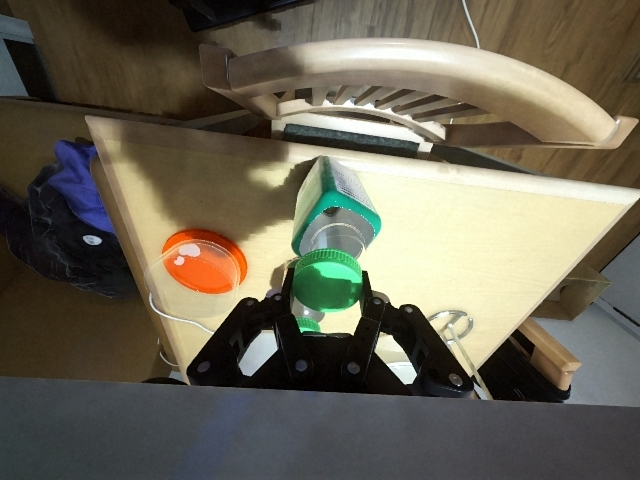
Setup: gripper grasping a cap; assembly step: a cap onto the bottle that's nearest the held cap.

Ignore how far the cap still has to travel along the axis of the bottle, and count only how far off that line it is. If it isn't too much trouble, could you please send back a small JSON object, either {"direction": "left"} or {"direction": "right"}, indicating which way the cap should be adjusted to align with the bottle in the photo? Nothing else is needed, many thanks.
{"direction": "right"}
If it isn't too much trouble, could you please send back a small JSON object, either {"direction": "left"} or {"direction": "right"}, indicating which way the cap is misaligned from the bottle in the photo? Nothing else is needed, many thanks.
{"direction": "left"}
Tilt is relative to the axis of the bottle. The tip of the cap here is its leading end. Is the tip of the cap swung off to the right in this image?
Yes.
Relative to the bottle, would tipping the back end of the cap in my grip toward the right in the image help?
Yes
